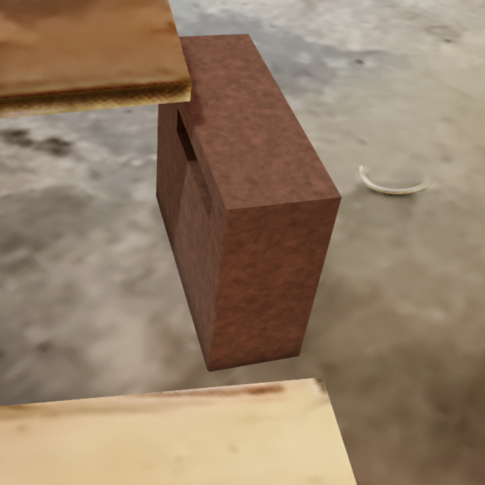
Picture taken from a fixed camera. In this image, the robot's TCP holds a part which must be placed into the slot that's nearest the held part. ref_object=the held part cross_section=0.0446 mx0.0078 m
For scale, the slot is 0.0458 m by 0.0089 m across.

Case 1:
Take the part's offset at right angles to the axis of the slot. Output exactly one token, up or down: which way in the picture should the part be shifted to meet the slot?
down
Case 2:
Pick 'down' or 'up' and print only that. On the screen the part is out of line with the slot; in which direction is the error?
up
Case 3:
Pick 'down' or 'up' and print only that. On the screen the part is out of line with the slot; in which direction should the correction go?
down
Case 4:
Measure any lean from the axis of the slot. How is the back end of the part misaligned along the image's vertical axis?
Tilted down
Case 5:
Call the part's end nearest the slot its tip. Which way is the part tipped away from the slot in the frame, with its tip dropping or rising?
rising
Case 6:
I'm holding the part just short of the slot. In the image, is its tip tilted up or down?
Up
